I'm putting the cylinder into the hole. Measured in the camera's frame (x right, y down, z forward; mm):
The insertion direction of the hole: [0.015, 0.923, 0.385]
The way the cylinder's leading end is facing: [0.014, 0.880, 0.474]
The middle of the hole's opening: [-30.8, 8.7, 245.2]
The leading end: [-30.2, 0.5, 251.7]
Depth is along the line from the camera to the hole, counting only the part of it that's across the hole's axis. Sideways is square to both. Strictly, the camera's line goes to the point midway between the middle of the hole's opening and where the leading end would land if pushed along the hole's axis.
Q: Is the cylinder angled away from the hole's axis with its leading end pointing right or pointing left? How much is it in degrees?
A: 1 deg right
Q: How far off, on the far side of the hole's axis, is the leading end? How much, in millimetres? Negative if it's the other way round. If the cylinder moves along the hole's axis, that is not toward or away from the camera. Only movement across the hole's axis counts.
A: +9.0
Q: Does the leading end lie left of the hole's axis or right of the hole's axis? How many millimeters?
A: 2.0 mm right
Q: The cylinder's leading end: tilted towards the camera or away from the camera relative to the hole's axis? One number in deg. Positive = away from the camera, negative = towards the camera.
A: +6
